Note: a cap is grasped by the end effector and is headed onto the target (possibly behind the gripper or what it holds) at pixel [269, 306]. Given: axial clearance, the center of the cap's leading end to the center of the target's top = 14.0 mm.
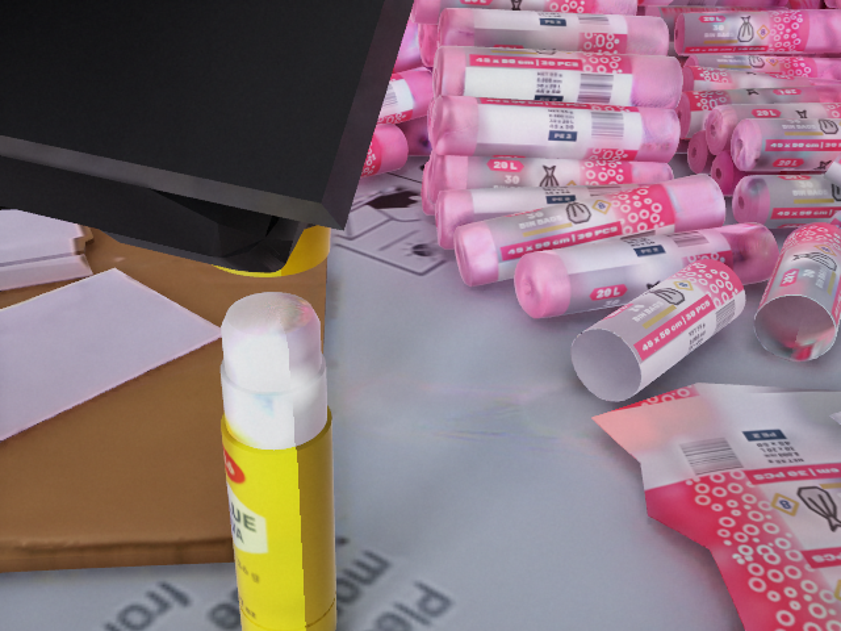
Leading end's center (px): [265, 245]
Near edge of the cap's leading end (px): [266, 277]
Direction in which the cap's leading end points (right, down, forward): [-0.08, 0.85, 0.52]
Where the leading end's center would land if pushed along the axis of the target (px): [268, 306]
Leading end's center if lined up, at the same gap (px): [265, 245]
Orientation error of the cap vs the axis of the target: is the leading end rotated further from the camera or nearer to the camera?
Further
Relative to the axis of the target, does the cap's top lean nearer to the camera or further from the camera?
Nearer
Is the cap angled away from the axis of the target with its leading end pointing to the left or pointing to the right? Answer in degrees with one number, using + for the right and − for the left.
-3
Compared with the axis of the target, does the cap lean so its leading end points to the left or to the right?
Left
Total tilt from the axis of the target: 3°
